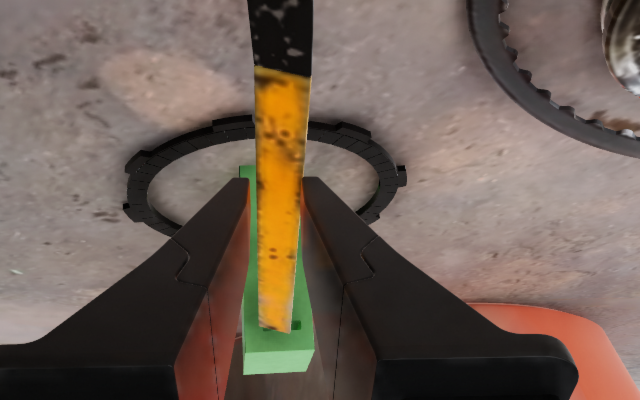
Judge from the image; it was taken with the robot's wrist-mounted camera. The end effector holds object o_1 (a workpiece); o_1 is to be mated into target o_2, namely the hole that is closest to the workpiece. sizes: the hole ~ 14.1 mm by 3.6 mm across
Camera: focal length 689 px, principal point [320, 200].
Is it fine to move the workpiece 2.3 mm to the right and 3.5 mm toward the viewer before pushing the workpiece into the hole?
No. That move goes the wrong way. Tilt the workpiece's rear end 4° to the right and 4° toward the viewer, pivoting on its leading end. Twist it 19° anticlockwise, as seen from its rear end. Shift the workpiece 2.3 mm to the right and 3.5 mm away from the viewer. Then push it straight in.
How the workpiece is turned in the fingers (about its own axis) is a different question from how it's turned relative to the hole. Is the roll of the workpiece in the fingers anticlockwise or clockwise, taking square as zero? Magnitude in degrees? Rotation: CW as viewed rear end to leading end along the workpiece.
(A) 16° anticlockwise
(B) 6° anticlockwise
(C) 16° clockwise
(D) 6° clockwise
C
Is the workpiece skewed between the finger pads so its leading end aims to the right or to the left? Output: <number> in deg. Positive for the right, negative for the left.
0
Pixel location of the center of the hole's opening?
[281, 325]
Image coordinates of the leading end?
[274, 329]
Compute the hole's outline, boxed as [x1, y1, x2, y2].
[262, 320, 301, 331]
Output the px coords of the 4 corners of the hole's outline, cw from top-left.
[262, 321], [300, 320], [301, 329], [262, 331]
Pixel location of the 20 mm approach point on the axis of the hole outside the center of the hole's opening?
[285, 308]
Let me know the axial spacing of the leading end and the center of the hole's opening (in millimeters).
6.0 mm
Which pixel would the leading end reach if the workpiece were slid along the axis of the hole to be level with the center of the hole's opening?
[273, 333]
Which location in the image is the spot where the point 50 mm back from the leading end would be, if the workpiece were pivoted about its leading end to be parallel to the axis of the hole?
[284, 279]
